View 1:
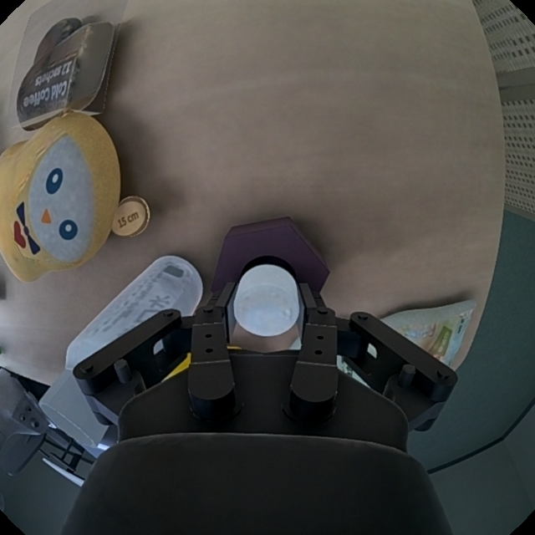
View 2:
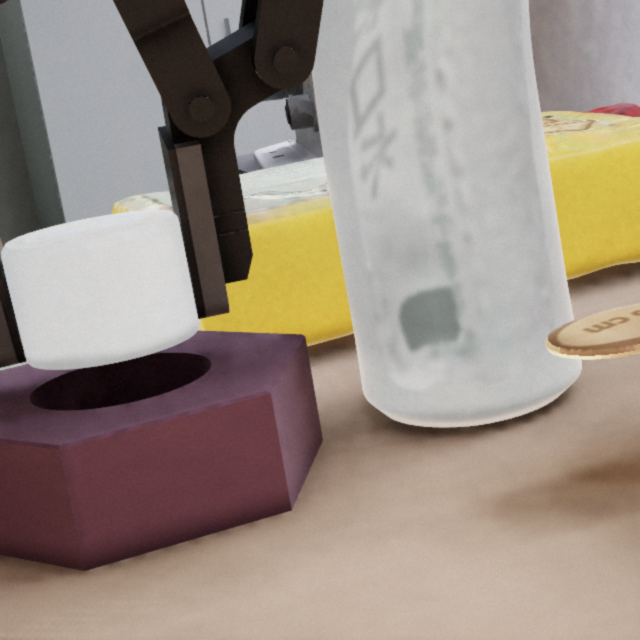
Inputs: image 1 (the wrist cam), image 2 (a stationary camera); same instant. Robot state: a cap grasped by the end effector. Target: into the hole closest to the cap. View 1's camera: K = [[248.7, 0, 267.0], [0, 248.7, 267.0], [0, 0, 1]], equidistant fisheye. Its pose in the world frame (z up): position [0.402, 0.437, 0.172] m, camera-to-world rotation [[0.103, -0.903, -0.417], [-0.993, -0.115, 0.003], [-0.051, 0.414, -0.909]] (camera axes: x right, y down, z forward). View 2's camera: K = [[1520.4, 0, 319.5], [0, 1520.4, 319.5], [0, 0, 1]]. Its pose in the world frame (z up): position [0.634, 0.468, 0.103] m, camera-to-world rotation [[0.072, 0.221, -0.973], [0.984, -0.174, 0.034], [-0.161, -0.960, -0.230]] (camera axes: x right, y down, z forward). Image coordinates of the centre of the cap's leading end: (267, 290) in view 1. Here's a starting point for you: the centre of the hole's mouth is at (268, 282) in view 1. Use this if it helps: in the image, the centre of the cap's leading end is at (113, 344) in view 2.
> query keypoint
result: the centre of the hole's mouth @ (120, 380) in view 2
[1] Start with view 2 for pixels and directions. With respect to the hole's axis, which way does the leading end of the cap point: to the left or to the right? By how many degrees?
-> 0 degrees
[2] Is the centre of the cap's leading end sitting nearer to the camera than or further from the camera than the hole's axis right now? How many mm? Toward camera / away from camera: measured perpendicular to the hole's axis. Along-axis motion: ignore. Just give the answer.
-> Further, 1.6 mm
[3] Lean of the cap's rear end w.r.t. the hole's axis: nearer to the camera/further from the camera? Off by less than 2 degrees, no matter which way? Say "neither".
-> neither
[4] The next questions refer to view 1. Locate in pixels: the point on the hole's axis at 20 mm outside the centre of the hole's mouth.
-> (266, 298)
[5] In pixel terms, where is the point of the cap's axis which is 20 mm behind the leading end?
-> (266, 307)
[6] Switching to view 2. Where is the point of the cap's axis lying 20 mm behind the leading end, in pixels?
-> (94, 251)
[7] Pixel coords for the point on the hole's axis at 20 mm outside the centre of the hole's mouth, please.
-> (102, 288)
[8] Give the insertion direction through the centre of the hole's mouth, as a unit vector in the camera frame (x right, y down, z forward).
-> [0.16, 0.96, 0.23]
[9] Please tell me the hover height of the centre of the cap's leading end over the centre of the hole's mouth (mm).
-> 7.4 mm
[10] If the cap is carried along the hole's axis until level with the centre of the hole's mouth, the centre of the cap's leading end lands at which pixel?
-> (120, 378)
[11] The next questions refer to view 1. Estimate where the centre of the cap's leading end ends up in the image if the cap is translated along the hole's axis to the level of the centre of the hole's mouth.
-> (268, 284)
